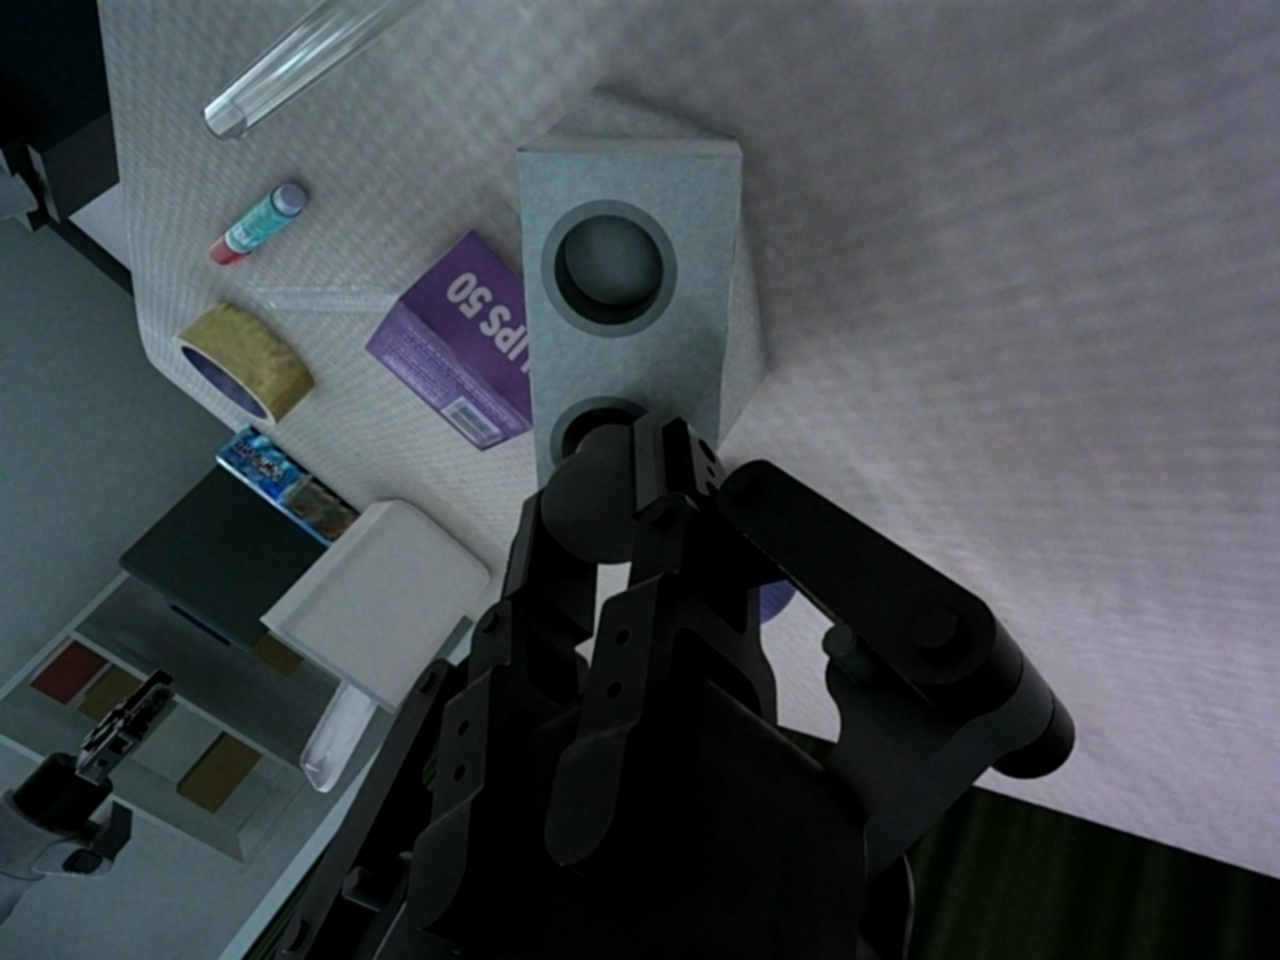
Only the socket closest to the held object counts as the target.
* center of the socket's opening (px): (608, 450)
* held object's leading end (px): (616, 458)
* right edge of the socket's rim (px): (655, 460)
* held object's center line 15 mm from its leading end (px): (610, 487)
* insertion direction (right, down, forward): [0.07, -0.52, 0.85]
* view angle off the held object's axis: 29.5°
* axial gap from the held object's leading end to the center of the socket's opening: 3 mm
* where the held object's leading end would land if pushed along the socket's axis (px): (617, 452)
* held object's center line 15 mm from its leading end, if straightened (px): (610, 487)
